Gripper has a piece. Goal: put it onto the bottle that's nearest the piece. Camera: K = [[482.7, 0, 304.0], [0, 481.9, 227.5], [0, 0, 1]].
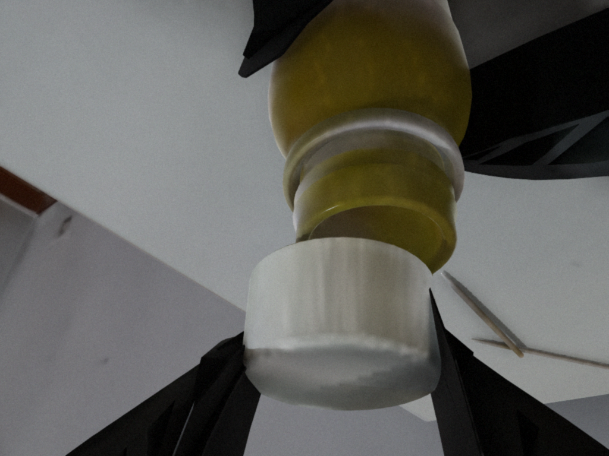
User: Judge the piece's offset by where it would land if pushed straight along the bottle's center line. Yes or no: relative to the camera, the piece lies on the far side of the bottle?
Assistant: Yes
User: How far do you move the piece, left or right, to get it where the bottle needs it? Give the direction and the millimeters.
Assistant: 6.6 mm right
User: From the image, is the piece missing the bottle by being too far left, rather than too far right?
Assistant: Yes
